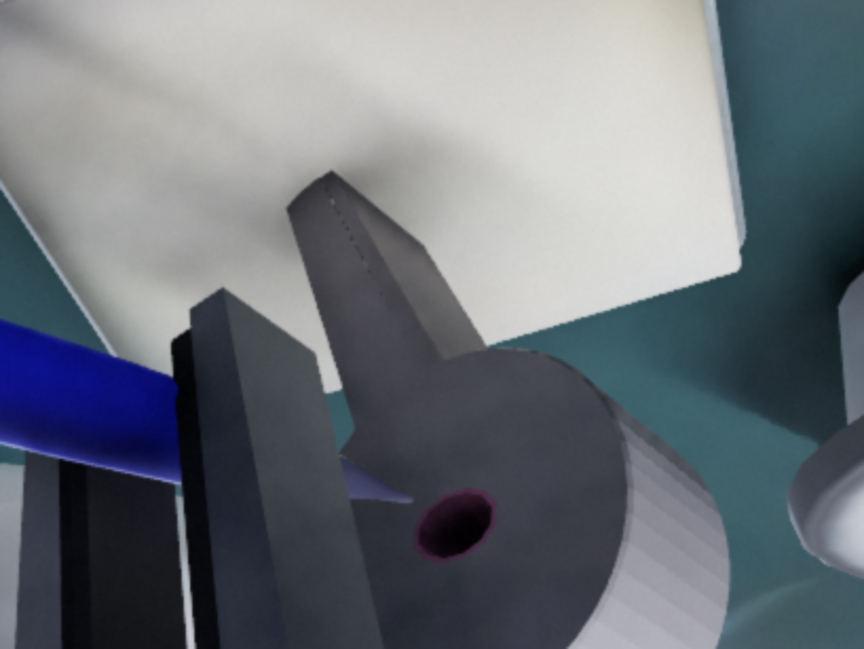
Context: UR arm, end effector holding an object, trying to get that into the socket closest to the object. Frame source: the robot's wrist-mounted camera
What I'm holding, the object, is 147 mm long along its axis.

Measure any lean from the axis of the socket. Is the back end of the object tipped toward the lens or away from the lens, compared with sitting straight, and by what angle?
Toward the lens, 11.1°
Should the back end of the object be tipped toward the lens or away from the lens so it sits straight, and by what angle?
Away from the lens, 11.1°
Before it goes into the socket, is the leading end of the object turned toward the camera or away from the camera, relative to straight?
away
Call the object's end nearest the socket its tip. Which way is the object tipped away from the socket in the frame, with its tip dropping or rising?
rising
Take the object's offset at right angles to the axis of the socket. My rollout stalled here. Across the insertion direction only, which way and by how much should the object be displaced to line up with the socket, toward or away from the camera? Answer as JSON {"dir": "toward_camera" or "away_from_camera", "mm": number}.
{"dir": "away_from_camera", "mm": 3.1}
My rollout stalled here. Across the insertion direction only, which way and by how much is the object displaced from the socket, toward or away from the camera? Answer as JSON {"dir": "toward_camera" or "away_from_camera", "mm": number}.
{"dir": "toward_camera", "mm": 3.1}
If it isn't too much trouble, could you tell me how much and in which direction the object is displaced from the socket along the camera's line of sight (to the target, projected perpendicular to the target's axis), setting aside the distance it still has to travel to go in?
3.1 mm toward the camera
